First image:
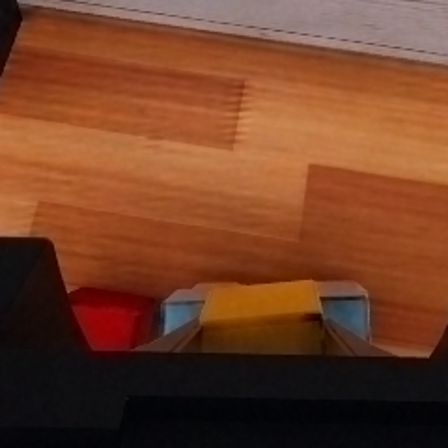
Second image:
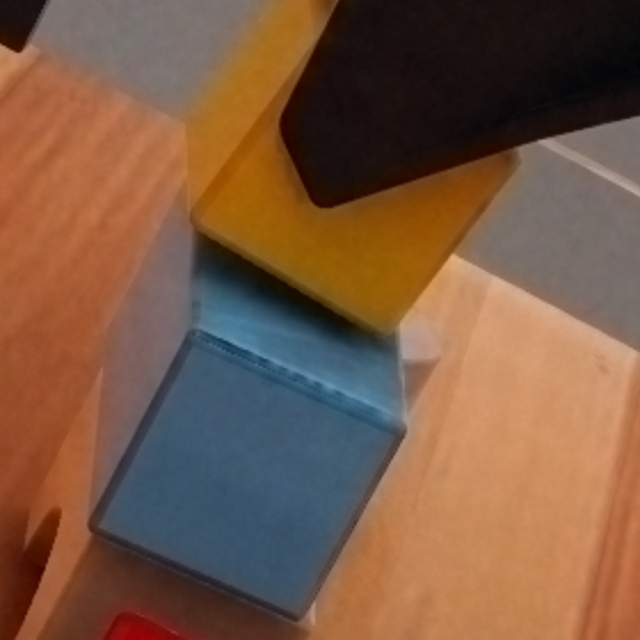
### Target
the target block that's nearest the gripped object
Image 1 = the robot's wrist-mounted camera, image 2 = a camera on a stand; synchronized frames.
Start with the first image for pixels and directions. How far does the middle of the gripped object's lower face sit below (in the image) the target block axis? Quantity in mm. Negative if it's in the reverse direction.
-4.8
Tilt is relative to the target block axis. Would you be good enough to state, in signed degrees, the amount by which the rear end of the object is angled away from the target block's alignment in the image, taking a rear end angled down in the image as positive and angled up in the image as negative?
+8°
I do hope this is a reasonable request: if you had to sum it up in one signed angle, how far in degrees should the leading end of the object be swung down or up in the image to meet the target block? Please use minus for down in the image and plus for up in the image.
-8°
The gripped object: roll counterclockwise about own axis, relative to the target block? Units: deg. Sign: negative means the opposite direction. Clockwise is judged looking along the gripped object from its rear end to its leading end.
3
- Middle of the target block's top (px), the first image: (265, 356)
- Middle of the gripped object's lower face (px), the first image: (266, 339)
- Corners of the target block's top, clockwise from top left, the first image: (160, 301), (367, 294), (376, 412), (155, 421)
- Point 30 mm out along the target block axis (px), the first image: (264, 387)
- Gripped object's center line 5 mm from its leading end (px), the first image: (266, 346)
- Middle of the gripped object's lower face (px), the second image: (280, 234)
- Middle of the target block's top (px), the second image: (299, 281)
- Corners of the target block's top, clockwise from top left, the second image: (198, 147), (397, 238), (412, 430), (189, 330)
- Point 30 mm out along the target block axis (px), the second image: (409, 75)
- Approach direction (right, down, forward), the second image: [-0.43, 0.84, 0.34]
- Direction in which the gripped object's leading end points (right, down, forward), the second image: [-0.56, 0.76, 0.33]
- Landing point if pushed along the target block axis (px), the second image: (264, 263)
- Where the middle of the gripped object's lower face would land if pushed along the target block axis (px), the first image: (267, 336)
